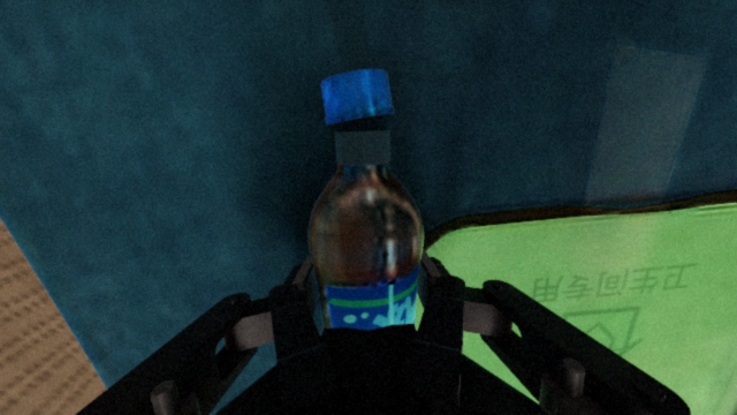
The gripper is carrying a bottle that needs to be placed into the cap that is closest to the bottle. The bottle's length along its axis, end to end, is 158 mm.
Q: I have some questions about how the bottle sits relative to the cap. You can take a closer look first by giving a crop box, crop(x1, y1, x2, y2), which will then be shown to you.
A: crop(260, 80, 470, 290)
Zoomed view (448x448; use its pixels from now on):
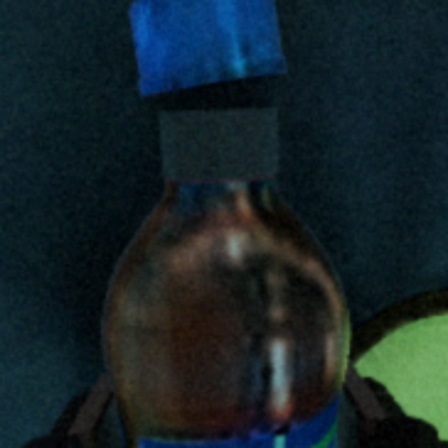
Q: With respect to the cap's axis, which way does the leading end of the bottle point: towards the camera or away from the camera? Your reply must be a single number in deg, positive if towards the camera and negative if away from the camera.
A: -1
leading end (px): [218, 109]
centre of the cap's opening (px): [214, 84]
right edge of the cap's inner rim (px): [277, 73]
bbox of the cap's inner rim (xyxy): [151, 73, 277, 94]
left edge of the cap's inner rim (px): [150, 94]
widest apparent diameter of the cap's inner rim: 128 px
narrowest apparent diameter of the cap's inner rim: 3 px
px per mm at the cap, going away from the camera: 0.1
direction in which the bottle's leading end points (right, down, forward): [-0.03, -0.95, -0.30]
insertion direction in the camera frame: [-0.16, -0.93, -0.32]
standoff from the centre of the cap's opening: 5.3 mm
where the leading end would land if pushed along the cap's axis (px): [214, 84]
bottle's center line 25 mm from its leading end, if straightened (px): [236, 220]
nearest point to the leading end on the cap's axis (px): [218, 109]
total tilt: 8°
